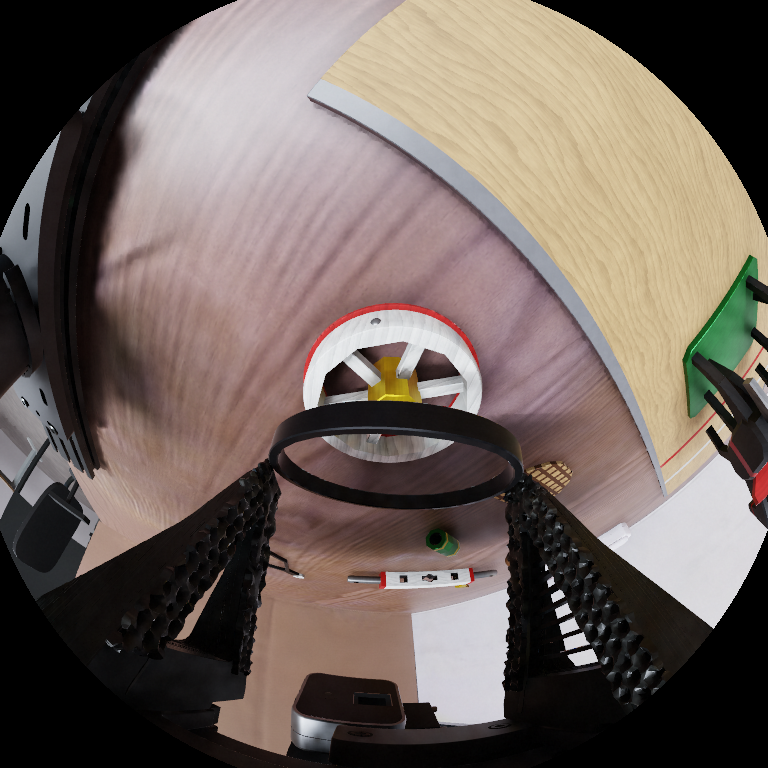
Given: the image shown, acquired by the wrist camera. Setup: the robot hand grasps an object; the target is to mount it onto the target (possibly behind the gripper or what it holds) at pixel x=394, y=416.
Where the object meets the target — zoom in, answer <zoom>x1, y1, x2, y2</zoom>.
<zoom>250, 250, 610, 610</zoom>
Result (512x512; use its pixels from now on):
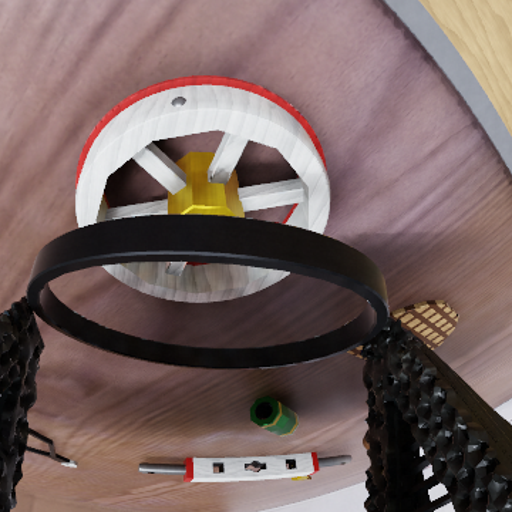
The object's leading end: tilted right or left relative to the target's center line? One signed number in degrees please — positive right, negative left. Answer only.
+7
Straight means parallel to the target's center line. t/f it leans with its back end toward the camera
false
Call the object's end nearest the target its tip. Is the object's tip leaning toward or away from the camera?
It's leaning toward the camera.
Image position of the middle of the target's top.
(204, 237)
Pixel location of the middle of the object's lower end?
(207, 308)
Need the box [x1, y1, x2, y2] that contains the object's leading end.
[34, 212, 384, 349]
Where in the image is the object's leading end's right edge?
(374, 308)
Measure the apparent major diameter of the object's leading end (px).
351
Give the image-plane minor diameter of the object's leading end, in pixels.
135
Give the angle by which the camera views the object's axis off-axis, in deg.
70
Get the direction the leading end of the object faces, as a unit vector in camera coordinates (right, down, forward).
[0.08, -0.80, 0.59]
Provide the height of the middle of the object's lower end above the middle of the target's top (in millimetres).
21
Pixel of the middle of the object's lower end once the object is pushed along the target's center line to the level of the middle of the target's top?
(202, 238)
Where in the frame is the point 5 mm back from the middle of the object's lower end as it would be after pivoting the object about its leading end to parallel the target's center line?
(208, 328)
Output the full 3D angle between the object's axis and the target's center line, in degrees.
17
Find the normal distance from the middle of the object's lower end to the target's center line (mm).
1
